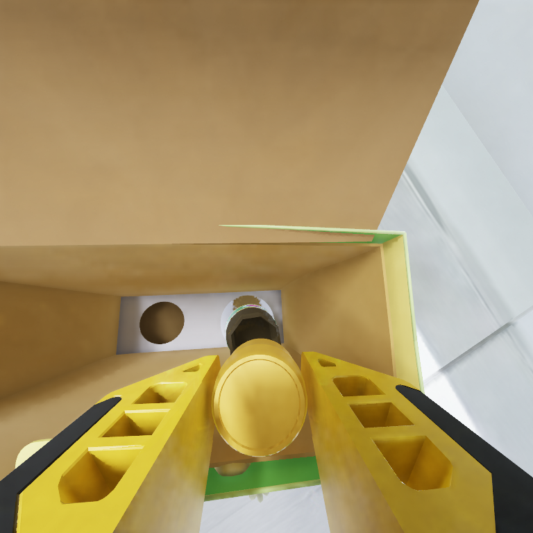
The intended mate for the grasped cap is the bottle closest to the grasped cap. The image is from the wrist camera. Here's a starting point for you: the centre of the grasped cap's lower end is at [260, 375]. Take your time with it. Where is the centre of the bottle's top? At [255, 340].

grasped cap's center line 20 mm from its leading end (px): [260, 389]
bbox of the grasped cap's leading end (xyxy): [225, 338, 295, 415]
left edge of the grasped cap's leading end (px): [225, 375]
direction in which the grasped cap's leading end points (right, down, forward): [-0.01, 0.22, 0.98]
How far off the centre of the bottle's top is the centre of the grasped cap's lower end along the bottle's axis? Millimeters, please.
Unclear from nearly end-on: roughly 0 to 8 mm. A side view would help.
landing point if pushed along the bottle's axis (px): [259, 371]
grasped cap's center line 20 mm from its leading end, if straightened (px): [265, 391]
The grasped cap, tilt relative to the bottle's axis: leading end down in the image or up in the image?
down
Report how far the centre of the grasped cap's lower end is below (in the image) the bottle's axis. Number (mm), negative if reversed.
14.8
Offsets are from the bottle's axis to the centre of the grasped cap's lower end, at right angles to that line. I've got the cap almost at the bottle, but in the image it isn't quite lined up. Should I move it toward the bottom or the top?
top
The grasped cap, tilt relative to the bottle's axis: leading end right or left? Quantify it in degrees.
6° right
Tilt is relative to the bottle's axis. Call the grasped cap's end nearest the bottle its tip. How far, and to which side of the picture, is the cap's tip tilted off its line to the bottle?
6° to the right
